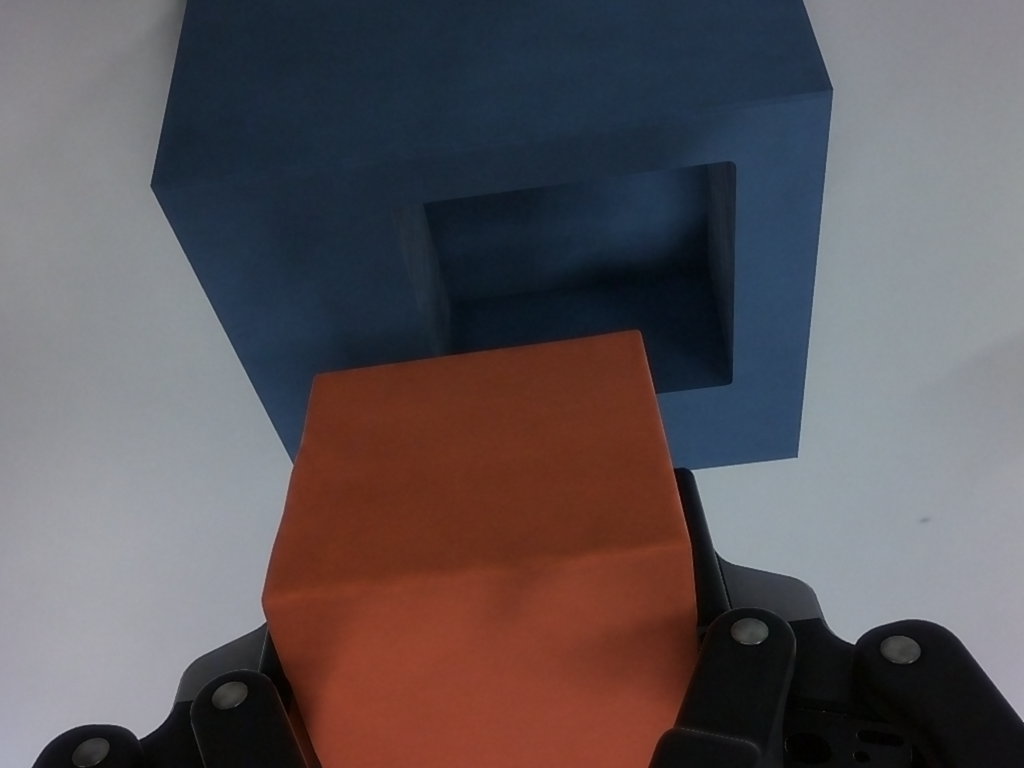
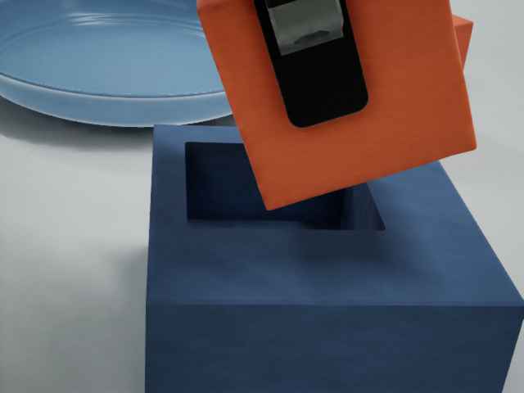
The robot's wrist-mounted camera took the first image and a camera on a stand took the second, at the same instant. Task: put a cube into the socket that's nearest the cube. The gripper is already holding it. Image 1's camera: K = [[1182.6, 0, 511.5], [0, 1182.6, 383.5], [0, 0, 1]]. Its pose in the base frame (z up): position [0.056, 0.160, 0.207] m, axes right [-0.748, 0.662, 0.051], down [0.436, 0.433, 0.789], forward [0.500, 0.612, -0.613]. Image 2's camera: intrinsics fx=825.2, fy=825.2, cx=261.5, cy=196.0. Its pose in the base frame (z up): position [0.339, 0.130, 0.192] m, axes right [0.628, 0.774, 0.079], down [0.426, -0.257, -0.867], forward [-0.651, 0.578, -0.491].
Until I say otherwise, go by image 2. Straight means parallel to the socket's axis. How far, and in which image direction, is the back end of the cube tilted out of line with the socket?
20° to the left
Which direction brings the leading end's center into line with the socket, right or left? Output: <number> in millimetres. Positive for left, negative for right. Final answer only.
+23
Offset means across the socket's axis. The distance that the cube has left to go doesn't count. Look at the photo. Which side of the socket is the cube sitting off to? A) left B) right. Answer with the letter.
B
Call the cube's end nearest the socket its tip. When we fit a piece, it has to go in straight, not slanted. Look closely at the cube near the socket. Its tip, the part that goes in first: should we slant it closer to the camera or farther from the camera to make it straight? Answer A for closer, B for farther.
A
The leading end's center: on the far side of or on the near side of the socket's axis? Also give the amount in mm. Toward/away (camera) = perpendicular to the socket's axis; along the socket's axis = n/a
15 mm to the near side
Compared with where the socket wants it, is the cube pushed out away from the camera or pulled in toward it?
Pulled in
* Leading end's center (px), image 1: (501, 486)
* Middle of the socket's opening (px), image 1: (577, 305)
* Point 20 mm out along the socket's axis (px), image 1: (586, 386)
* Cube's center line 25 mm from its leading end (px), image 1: (504, 572)
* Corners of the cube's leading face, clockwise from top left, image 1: (313, 372), (640, 326), (666, 586), (382, 623)
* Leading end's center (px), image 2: (353, 138)
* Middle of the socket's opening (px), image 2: (277, 182)
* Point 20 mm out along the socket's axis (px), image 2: (283, 130)
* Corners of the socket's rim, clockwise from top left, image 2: (184, 141), (351, 146), (386, 230), (187, 227)
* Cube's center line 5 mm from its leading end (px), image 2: (349, 124)
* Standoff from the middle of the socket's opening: 27 mm
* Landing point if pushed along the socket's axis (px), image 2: (342, 211)
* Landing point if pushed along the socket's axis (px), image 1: (495, 377)
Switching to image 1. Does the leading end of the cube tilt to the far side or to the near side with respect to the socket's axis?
Far side
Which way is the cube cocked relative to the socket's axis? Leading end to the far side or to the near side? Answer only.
Far side
